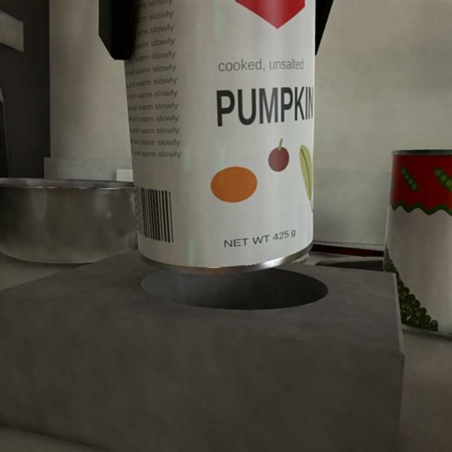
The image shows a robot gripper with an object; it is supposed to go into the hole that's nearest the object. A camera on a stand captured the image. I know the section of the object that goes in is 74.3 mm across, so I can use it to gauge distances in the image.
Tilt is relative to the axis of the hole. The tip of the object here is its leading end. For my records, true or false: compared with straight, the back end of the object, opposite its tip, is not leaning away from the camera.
True
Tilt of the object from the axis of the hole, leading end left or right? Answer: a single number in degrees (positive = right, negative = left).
4
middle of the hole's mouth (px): (234, 282)
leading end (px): (225, 246)
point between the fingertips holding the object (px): (211, 69)
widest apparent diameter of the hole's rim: 187 px
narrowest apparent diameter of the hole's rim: 45 px
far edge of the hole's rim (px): (234, 264)
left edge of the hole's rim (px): (141, 279)
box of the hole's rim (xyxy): [141, 264, 327, 309]
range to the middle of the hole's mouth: 20.7 cm
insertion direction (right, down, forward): [-0.04, 0.99, 0.12]
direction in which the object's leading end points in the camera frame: [0.04, 0.97, 0.24]
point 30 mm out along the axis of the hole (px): (237, 212)
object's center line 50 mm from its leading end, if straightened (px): (230, 126)
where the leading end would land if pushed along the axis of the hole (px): (224, 281)
